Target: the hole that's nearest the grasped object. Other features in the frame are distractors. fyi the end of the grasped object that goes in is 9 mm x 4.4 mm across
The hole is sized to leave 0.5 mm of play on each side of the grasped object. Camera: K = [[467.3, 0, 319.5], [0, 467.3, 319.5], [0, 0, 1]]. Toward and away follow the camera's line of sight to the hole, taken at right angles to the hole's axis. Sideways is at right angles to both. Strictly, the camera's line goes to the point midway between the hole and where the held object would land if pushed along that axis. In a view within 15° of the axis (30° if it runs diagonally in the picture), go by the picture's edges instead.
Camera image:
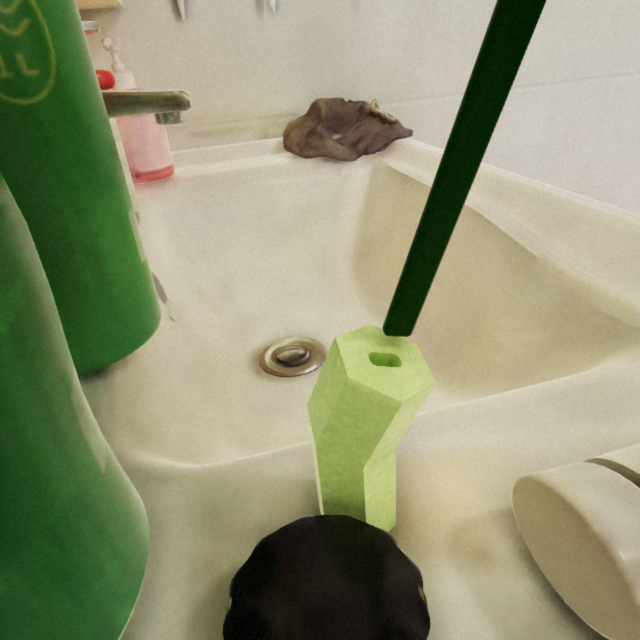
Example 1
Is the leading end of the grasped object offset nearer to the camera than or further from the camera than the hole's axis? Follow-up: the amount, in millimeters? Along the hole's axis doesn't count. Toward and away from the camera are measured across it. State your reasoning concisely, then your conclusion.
Leading end at [395, 334], hole at [385, 359]
Gap along the axis ≈ 3.2 mm
Pushed straight in, it lands at [391, 341]
Its miss has a component of 18.8 px further from the camera
Scale that way ≈ 2.05 px/mm
Offset = 18.8 / 2.05 = 9.2 mm
So: 9.2 mm further

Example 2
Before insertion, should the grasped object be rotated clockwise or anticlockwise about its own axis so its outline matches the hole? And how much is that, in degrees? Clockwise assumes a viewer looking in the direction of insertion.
2 deg anticlockwise

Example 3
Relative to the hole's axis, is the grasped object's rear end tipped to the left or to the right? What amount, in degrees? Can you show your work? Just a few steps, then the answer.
Leading end at [395, 334]
50 mm back along its center line: [458, 168]
If it were straight, that would be at [477, 175]
The difference has a component of 20.4 px to the left
At about 4.35 px/mm, that's 20.4 / 4.35 = 4.7 mm
Its rear end leans asin(4.7 / 50) = 5° that way, so its leading end points to the right
So: 5 deg left

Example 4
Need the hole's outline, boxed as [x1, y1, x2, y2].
[368, 352, 401, 367]

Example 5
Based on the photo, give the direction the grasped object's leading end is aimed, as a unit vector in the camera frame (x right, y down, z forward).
[-0.20, 0.79, 0.58]

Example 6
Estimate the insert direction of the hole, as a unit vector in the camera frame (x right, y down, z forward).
[-0.28, 0.75, 0.60]
